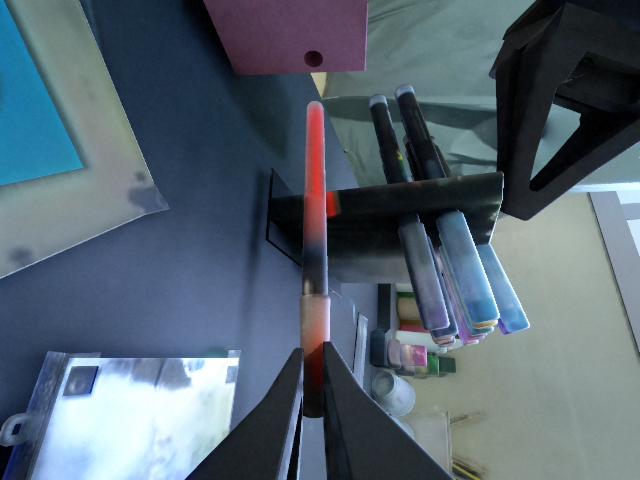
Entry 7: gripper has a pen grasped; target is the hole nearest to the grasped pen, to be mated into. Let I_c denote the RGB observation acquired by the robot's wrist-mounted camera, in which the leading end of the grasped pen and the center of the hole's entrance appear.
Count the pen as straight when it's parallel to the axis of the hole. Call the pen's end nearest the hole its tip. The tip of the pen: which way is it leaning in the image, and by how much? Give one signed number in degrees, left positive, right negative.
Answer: 4°

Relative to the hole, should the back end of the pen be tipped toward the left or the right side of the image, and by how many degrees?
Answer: Toward the left side, 4 degrees

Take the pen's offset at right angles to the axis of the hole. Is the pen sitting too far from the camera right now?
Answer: Yes

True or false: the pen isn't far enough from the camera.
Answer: False

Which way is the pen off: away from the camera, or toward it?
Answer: away

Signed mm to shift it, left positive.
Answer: 3 mm

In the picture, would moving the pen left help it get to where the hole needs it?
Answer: Yes
